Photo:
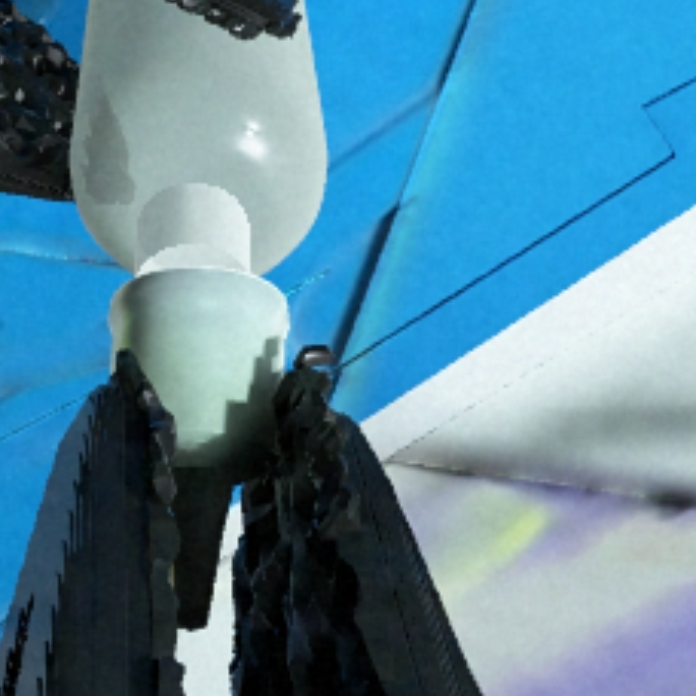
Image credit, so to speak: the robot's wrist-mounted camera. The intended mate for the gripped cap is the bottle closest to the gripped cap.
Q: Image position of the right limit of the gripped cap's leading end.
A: [289, 309]

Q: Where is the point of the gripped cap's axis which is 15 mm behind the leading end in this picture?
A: [195, 496]

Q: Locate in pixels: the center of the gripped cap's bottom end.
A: [198, 308]

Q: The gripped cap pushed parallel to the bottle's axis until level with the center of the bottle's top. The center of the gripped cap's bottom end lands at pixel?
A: [198, 228]

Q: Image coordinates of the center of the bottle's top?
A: [192, 292]

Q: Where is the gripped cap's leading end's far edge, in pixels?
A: [199, 347]

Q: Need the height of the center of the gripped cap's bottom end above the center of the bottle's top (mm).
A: 10.6

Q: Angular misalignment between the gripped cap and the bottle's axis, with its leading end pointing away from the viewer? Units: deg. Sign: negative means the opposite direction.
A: -25

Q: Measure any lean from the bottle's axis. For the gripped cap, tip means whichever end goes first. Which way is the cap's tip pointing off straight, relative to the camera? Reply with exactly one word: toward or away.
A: toward

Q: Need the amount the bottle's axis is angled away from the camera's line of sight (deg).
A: 39

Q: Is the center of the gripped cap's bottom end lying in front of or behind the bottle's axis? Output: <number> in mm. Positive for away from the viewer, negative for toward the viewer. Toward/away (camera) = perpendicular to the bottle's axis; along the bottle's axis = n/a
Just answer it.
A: -7.0

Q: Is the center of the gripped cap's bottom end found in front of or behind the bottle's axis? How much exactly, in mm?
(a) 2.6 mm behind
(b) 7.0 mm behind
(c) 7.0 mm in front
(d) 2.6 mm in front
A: c
